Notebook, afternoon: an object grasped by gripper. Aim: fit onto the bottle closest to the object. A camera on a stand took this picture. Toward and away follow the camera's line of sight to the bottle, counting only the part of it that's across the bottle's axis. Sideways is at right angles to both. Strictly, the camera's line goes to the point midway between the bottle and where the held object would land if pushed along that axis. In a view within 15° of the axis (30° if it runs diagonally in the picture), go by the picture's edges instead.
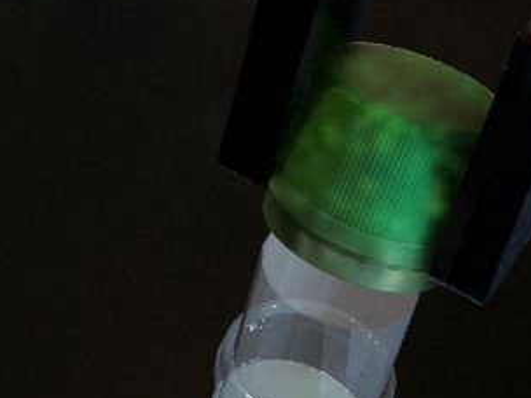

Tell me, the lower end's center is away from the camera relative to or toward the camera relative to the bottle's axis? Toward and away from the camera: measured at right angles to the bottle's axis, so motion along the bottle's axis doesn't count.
away
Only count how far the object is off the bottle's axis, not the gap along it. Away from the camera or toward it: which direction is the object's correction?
Toward the camera.
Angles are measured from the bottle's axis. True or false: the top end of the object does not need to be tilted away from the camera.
True
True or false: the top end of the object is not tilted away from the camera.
False
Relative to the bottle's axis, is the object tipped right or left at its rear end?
right
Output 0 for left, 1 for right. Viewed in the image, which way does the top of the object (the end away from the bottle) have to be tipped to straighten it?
0
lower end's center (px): [354, 237]
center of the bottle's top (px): [340, 268]
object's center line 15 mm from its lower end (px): [395, 138]
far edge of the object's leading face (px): [365, 197]
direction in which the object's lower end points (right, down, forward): [-0.24, 0.87, 0.44]
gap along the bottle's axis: 5.0 mm
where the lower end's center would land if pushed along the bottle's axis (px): [345, 264]
